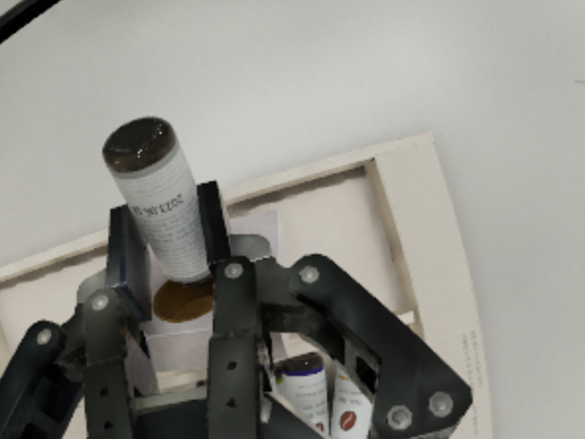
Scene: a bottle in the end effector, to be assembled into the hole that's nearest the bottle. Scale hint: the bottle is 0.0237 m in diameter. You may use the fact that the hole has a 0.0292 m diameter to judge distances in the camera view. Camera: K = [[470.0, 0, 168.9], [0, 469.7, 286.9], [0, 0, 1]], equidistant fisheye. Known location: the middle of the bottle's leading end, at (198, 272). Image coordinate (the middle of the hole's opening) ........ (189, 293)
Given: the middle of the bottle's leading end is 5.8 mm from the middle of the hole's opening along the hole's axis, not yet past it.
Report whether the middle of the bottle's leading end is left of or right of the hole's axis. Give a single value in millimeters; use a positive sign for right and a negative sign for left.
6.7
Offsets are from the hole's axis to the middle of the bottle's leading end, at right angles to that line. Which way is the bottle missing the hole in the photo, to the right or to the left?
It's missing it to the right.
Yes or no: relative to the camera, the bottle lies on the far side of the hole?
Yes
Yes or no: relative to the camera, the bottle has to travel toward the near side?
Yes
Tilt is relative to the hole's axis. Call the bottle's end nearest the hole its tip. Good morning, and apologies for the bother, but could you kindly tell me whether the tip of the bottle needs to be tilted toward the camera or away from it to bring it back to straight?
Toward
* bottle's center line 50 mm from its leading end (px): (155, 180)
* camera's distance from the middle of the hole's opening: 19.0 cm
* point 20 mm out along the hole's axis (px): (171, 255)
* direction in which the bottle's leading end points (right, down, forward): [0.32, 0.57, 0.75]
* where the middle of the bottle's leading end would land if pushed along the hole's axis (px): (202, 282)
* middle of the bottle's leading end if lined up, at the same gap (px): (184, 283)
